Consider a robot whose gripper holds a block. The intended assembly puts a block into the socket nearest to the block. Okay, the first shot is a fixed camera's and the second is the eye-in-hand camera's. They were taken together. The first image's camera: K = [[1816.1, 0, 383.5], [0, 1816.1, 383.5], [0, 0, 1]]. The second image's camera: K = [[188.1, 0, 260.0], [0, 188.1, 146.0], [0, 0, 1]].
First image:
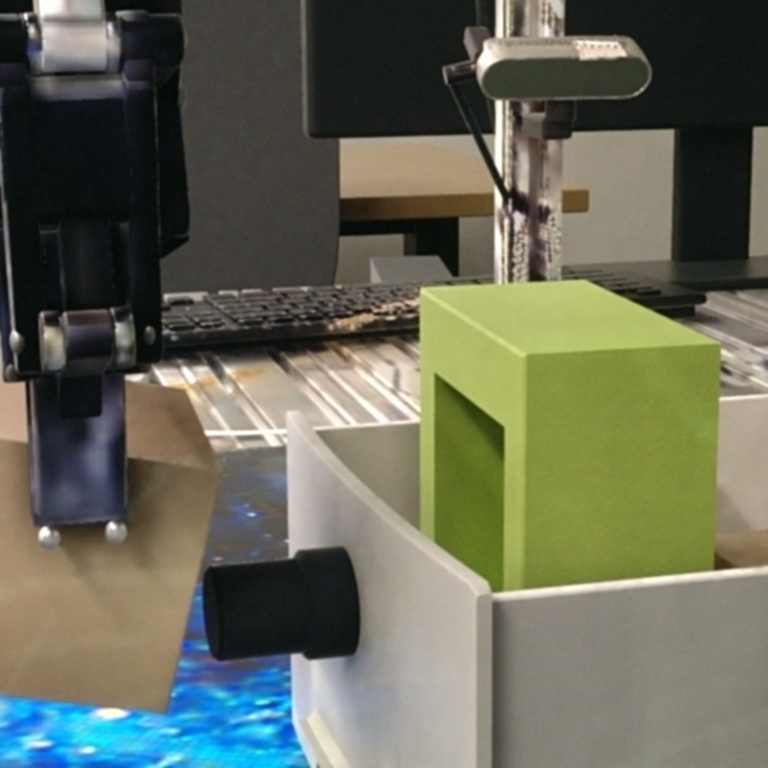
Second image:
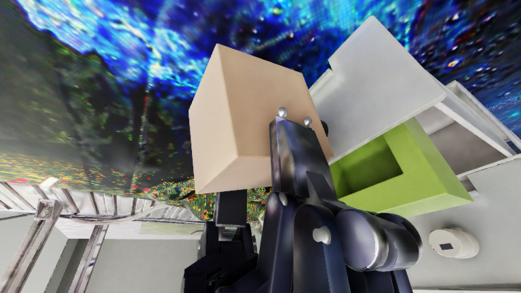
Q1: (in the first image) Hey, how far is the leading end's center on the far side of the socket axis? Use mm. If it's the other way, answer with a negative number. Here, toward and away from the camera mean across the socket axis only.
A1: -0.3

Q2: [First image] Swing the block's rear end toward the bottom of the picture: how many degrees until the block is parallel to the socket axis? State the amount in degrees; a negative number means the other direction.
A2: +12

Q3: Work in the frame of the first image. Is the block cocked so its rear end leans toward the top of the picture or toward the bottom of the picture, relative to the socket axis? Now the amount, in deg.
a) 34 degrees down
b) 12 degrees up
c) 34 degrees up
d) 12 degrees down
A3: b

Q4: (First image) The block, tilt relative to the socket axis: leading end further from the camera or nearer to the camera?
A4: Further

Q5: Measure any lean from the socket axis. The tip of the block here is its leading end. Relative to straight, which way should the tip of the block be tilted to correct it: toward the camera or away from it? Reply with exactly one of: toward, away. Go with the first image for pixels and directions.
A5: toward

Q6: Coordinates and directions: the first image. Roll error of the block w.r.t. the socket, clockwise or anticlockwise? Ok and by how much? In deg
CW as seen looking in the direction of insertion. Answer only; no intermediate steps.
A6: Clockwise, 5 degrees

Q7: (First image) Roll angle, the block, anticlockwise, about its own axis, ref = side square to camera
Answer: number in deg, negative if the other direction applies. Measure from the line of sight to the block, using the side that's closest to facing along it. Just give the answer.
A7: -21

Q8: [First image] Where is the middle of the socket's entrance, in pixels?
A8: (466, 520)

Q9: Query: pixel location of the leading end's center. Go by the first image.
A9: (177, 544)

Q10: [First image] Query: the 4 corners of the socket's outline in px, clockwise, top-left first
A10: (434, 371), (504, 427), (502, 685), (434, 600)

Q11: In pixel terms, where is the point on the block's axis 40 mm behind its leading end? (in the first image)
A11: (7, 522)

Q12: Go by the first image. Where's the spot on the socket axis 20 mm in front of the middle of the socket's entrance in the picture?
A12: (387, 526)

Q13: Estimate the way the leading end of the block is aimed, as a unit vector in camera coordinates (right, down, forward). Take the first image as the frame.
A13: [0.94, 0.16, 0.30]

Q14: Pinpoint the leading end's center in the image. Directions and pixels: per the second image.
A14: (286, 134)

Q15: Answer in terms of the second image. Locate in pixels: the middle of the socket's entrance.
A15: (350, 155)

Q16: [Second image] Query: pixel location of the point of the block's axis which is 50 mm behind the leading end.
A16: (220, 127)

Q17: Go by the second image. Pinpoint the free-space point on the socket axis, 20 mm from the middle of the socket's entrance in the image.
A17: (335, 150)

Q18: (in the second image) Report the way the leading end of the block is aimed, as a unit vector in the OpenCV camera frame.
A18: [0.83, 0.03, 0.56]

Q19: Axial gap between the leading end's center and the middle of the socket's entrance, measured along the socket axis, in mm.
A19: 71.1 mm

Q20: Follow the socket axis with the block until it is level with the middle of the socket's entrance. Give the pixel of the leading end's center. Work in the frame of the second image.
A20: (350, 155)

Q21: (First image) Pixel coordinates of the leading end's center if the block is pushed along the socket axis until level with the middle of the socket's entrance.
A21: (467, 522)

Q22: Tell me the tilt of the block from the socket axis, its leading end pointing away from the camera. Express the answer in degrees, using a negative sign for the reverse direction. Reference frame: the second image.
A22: +8
